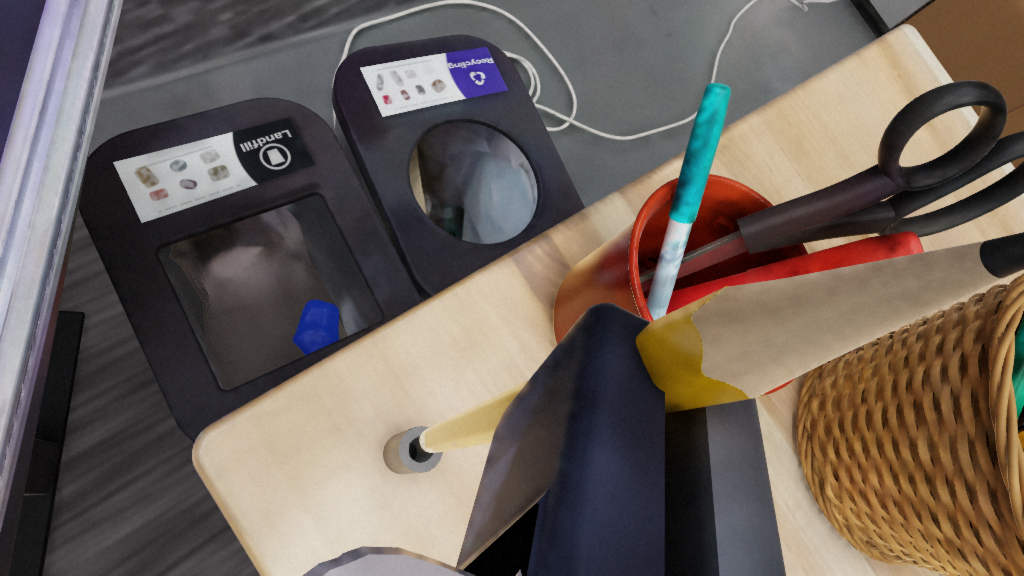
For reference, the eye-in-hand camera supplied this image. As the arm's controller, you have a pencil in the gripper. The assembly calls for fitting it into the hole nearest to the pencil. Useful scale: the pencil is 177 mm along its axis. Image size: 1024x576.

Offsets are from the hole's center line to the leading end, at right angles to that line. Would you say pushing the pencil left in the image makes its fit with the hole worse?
Yes
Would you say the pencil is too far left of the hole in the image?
Yes
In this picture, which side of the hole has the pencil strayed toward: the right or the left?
It has strayed toward the left.
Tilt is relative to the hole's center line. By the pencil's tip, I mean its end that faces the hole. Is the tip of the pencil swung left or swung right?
It's swung right.
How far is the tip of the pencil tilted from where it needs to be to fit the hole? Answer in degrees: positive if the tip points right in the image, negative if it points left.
+6°
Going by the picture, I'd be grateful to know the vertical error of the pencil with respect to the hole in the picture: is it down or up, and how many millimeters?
Up, 1 mm
